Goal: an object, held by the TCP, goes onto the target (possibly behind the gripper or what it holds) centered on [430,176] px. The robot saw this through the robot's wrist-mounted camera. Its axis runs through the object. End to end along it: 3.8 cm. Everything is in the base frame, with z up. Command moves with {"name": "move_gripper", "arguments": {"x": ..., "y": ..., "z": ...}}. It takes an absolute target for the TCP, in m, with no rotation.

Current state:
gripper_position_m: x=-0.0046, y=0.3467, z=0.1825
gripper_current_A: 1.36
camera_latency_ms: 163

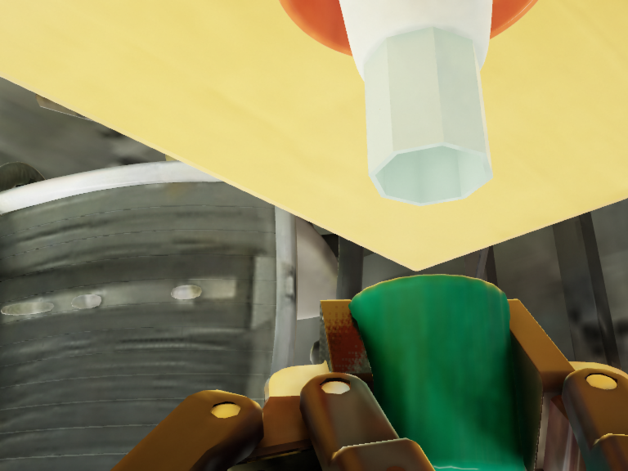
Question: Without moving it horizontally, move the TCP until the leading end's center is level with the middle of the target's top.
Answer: {"name": "move_gripper", "arguments": {"x": -0.0046, "y": 0.3467, "z": 0.1526}}

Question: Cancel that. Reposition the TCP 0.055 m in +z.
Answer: {"name": "move_gripper", "arguments": {"x": -0.0046, "y": 0.3467, "z": 0.2375}}
